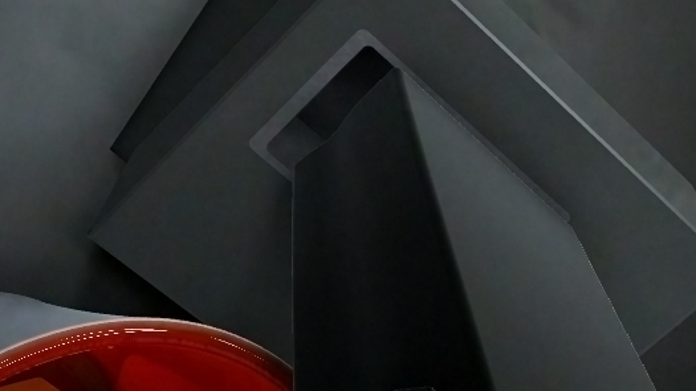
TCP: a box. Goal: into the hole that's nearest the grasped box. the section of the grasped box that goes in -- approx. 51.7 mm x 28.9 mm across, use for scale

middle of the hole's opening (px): [413, 181]
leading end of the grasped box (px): [436, 197]
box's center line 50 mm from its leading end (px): [475, 338]
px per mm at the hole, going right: 5.0
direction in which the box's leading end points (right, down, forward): [-0.14, -0.35, 0.93]
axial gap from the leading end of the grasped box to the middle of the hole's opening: 1.9 mm
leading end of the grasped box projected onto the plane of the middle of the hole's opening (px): [436, 193]
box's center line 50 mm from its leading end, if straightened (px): [447, 345]
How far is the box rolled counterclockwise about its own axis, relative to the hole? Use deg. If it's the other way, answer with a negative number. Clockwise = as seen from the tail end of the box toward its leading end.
-1
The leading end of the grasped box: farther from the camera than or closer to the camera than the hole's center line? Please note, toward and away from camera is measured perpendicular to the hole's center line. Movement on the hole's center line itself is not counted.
farther
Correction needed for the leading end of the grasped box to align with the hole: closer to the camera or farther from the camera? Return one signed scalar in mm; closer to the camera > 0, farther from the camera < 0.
2.8
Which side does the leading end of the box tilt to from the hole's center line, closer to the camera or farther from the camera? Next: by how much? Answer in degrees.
farther, 1°
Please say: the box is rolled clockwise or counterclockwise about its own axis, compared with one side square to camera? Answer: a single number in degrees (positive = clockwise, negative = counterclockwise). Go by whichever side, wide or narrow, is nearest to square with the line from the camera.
-30
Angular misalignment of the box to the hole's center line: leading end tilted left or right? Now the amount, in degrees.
left, 5°
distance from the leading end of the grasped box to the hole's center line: 5.3 mm
